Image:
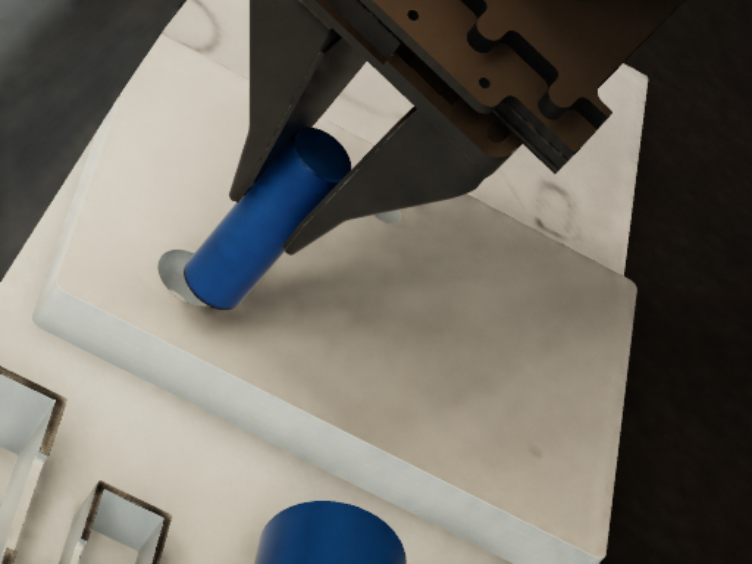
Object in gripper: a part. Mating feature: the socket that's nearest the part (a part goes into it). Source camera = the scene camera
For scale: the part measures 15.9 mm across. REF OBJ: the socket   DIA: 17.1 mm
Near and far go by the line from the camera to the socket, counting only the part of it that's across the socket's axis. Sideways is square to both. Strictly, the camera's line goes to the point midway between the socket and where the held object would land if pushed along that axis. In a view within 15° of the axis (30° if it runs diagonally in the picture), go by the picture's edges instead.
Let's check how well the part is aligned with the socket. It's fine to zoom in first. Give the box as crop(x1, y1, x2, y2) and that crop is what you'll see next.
crop(90, 140, 400, 450)
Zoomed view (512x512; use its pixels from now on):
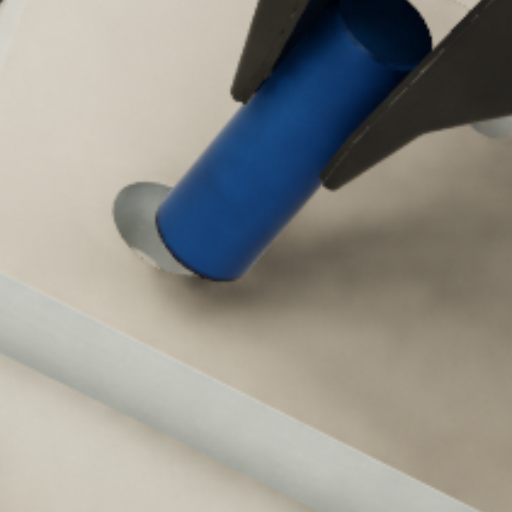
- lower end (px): [202, 239]
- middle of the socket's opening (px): [167, 227]
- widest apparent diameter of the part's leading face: 111 px
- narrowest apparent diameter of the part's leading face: 70 px
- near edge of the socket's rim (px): [144, 259]
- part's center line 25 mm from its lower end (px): [291, 133]
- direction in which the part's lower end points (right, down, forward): [-0.53, 0.59, 0.61]
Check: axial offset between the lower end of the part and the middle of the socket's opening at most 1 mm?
no
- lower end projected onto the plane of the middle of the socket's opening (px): [173, 279]
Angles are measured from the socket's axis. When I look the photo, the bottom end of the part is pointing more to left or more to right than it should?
left
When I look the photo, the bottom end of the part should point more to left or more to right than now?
right
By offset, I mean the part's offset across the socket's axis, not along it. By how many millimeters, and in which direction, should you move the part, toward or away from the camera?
9 mm away from the camera
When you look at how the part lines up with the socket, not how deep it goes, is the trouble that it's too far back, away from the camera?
No
